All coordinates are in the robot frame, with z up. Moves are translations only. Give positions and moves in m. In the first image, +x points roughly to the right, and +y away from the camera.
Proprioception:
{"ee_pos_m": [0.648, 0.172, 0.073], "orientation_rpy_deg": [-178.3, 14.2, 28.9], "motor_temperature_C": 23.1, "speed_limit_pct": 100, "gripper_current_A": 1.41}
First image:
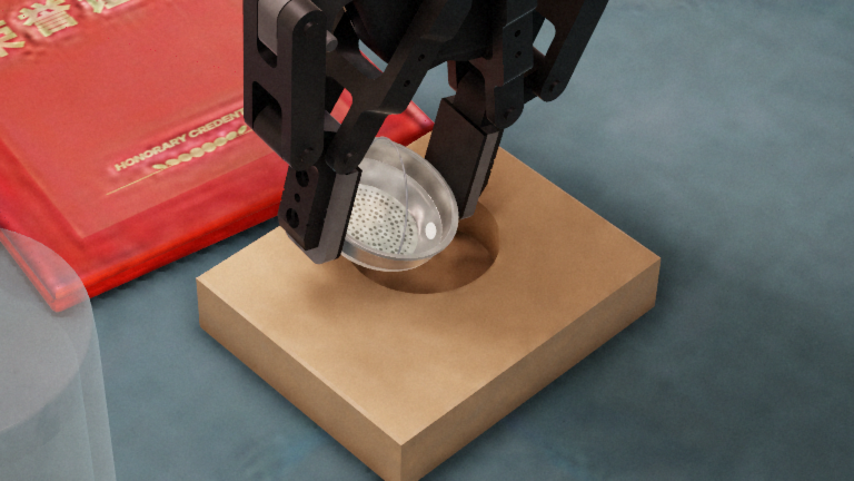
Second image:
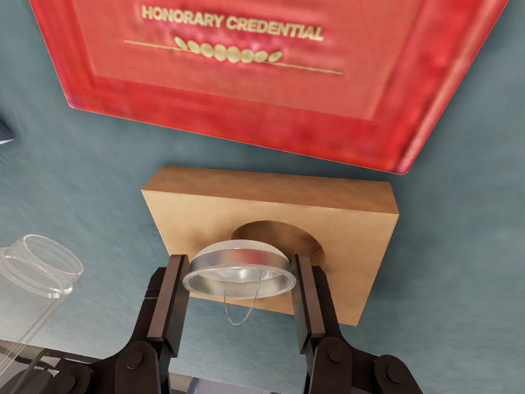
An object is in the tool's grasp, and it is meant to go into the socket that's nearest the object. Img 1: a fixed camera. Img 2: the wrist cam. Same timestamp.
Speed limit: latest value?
100%
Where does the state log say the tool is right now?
[0.648, 0.172, 0.073]
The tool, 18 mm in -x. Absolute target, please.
[0.630, 0.172, 0.073]
